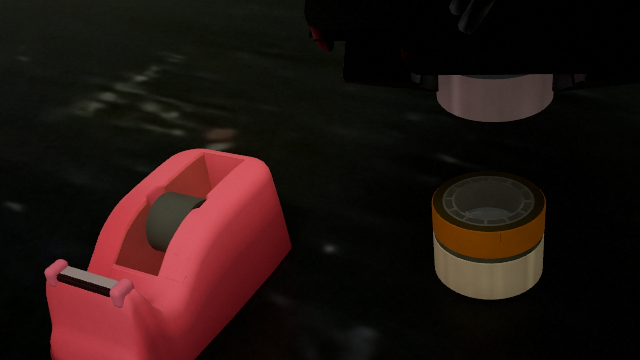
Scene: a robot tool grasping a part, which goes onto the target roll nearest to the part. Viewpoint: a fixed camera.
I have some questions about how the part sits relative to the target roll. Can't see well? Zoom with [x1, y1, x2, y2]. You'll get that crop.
[350, 40, 580, 270]
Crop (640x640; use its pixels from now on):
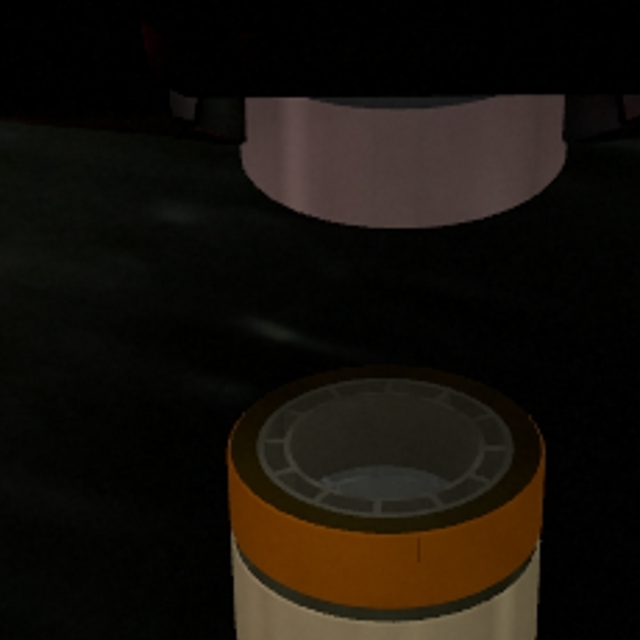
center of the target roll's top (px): (383, 444)
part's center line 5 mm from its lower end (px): (401, 119)
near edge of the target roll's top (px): (383, 536)
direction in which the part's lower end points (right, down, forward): [0.11, 0.83, 0.55]
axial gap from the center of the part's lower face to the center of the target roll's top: 32 mm
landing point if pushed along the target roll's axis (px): (400, 348)

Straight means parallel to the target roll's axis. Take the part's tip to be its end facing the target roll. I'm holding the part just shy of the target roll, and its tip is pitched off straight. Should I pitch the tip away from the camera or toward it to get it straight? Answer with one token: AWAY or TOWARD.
TOWARD

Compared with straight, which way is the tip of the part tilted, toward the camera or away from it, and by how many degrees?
Away from the camera, 2°

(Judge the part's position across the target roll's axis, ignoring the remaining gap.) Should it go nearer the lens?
Yes

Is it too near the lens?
No
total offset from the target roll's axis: 26 mm
